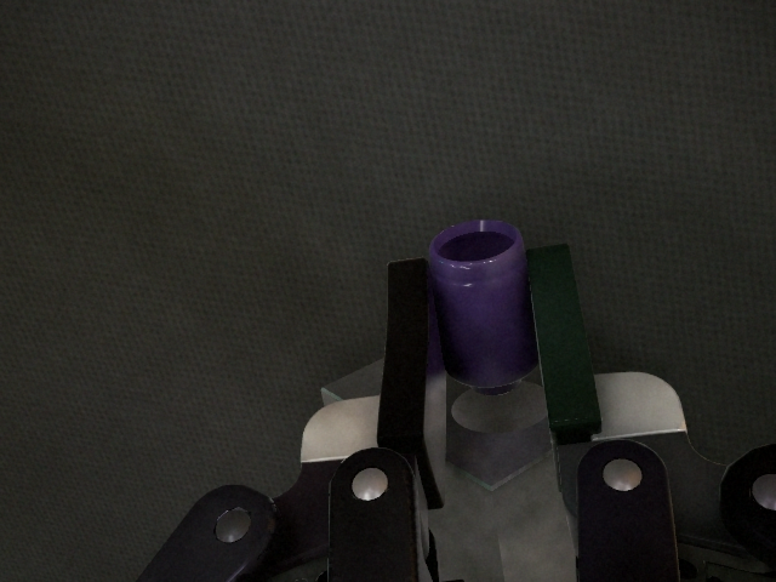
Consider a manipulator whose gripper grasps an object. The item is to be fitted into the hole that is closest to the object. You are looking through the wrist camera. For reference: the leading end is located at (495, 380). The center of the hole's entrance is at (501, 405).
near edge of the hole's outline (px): (505, 432)
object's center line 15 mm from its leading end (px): (485, 313)
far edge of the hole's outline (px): (498, 380)
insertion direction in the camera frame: [0.17, 0.91, 0.37]
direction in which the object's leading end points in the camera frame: [0.18, 0.84, 0.51]
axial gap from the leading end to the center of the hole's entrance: 4 mm
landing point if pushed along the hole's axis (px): (497, 397)
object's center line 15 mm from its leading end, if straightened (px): (485, 306)
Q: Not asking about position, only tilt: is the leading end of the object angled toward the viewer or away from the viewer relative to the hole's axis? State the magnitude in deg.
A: 9° away
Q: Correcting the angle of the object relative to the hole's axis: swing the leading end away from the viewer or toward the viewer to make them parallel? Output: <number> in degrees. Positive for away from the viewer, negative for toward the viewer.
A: -9
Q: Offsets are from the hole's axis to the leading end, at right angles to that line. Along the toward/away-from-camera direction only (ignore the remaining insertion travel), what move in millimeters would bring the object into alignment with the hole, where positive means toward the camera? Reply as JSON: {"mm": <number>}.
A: {"mm": 3}
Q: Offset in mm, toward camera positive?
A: -3 mm
